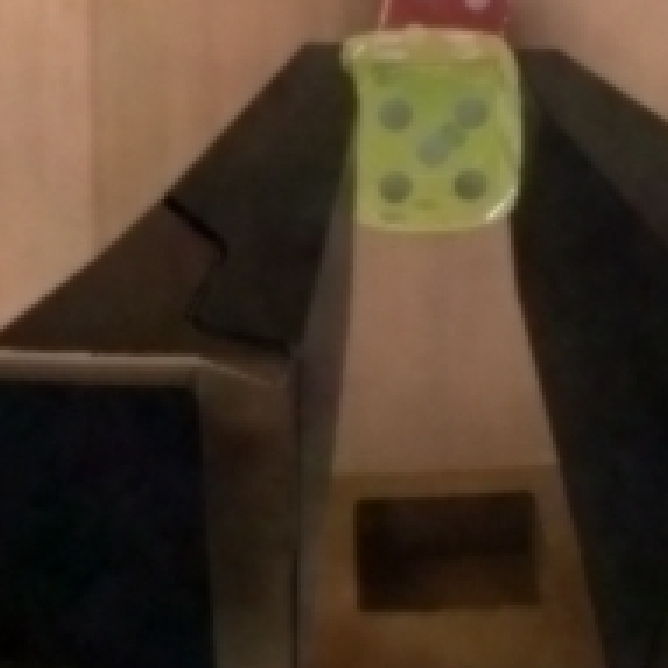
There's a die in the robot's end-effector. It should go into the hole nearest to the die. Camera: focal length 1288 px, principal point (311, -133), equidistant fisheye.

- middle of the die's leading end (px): (425, 204)
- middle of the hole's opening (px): (451, 549)
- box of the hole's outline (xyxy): [353, 489, 560, 613]
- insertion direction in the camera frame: [0.04, 0.99, 0.14]
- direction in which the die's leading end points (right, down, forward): [0.02, 1.00, 0.08]
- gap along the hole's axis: 35.1 mm
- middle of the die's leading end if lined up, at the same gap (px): (453, 215)
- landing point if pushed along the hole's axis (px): (426, 533)

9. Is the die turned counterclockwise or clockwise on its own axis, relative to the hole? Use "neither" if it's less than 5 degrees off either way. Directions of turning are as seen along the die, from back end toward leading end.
neither

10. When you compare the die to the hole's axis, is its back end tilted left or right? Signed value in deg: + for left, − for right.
-1

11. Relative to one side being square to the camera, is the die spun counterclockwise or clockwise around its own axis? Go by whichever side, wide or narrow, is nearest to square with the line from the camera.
counterclockwise

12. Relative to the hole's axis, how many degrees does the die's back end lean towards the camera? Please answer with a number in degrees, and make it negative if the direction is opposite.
-3

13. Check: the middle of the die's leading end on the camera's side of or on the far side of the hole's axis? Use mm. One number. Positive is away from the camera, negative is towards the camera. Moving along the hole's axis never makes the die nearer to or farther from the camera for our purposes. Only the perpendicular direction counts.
2.5
